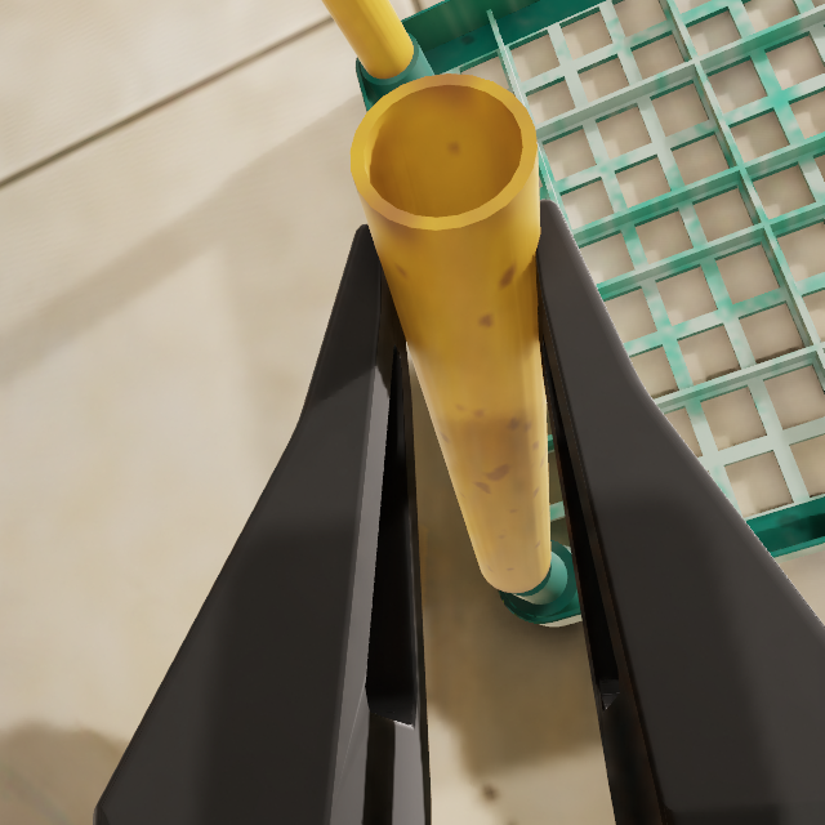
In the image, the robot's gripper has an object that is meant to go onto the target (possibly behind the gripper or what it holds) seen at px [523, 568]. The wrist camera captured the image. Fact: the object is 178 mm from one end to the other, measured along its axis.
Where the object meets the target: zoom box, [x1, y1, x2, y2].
[380, 470, 570, 660]
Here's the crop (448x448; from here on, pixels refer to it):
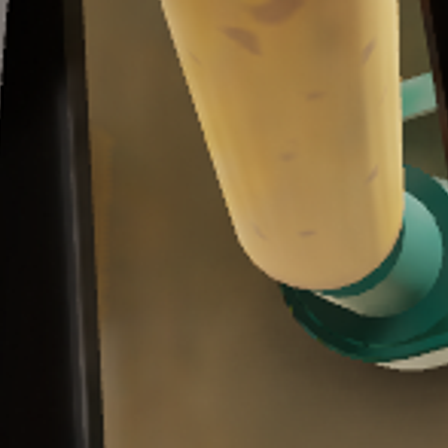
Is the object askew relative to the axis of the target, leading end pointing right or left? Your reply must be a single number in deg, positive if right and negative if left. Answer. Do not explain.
-11
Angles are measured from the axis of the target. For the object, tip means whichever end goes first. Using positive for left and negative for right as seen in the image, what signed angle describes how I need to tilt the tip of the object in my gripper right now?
-11°
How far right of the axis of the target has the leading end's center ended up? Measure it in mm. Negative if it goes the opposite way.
-0.2
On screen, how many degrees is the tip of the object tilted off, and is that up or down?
6°, down
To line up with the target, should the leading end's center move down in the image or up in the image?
down
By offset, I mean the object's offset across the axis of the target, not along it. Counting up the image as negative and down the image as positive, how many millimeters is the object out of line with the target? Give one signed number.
-1.8 mm
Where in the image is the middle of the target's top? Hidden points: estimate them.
(339, 231)
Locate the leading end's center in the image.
(317, 205)
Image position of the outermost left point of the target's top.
(274, 233)
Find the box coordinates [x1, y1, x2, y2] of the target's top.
[274, 164, 404, 297]
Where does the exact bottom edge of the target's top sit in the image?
(341, 298)
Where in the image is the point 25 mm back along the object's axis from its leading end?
(307, 148)
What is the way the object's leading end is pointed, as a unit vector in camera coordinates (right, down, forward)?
[0.14, 0.37, 0.92]
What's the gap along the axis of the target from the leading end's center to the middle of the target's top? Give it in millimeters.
Unclear when looking along the axis: roughly 2 to 31 mm. A side view would help.
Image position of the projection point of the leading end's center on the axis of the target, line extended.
(319, 220)
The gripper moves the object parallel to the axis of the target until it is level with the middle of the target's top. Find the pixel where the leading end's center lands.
(336, 215)
